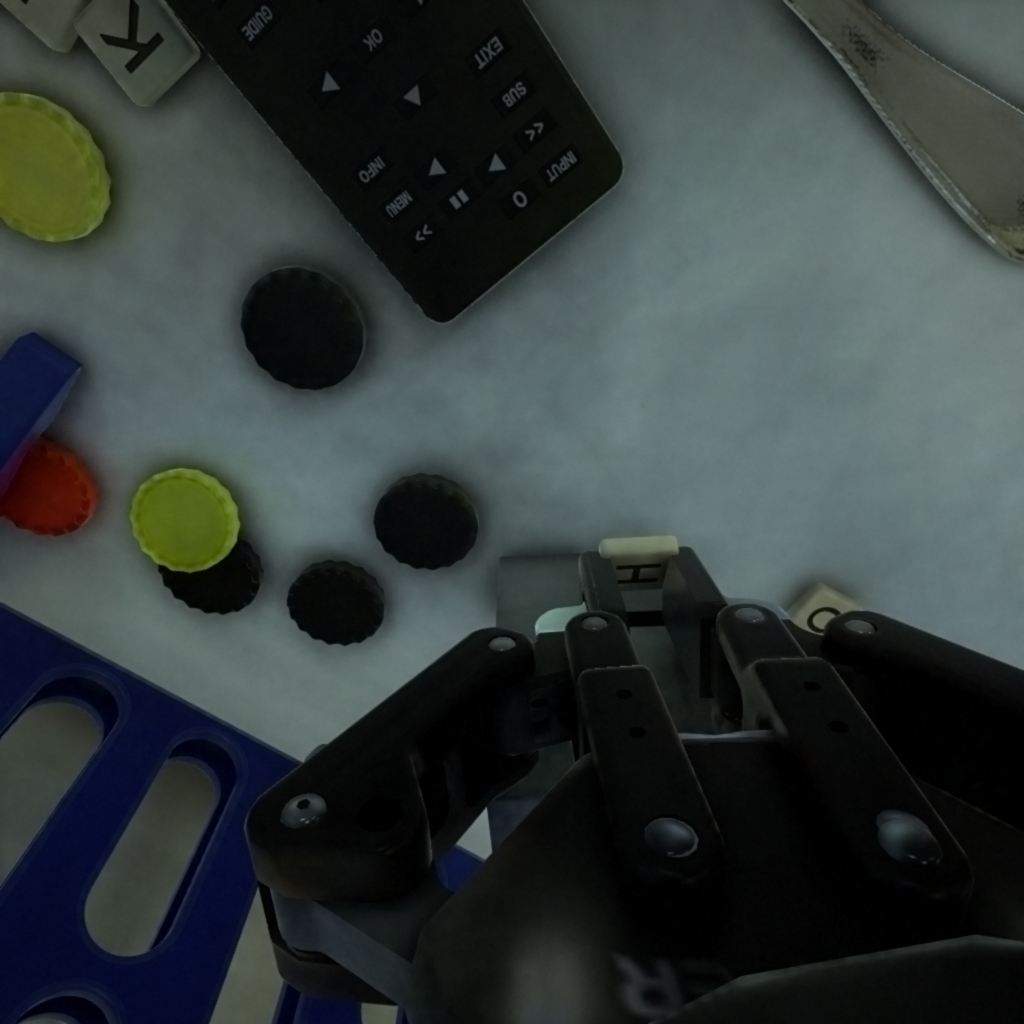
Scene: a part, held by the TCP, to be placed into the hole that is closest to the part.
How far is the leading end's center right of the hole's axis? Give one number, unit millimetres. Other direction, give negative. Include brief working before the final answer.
Leading end at (632, 584), hole at (631, 619)
Gap along the axis ≈ 12.0 mm
Pushed straight in, it lands at (630, 619)
Its miss has a component of 1.1 px left
Scale that way ≈ 3.64 px/mm
Offset = 1.1 / 3.64 = 0.3 mm
So: -0.3
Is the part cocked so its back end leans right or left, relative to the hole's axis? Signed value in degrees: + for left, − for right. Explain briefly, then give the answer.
Leading end at (632, 584)
10 mm back along its center line: (636, 564)
If it were straight, that would be at (633, 553)
The difference has a component of 3.2 px right
At about 3.9 px/mm, that's 3.2 / 3.9 = 0.8 mm
Its back end leans asin(0.8 / 10) = 5° that way, so its leading end points left
So: -5
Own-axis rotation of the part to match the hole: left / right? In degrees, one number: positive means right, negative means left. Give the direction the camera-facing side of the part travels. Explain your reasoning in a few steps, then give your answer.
Across its leading end, its midline runs from (596, 586) to (667, 582)
Matched to the hole, that would run from (596, 585) to (667, 583)
So it's rolled about 2° right
So: -2
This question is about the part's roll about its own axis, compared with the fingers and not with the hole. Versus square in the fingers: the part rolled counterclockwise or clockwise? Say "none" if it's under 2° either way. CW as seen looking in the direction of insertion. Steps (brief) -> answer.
Across its leading end, its midline runs from (596, 586) to (667, 582)
Square in the fingers, that would run from (596, 585) to (667, 583)
So it's rolled about 1° counterclockwise
So: none
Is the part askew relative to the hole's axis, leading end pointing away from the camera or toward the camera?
Away
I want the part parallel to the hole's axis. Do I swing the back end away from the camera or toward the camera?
Away
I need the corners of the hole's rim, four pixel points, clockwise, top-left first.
(593, 613), (667, 610), (671, 625), (595, 628)
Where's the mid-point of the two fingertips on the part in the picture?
(634, 583)
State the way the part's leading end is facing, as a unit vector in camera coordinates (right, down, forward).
[0.04, 0.60, 0.80]
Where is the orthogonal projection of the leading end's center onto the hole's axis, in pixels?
(633, 584)
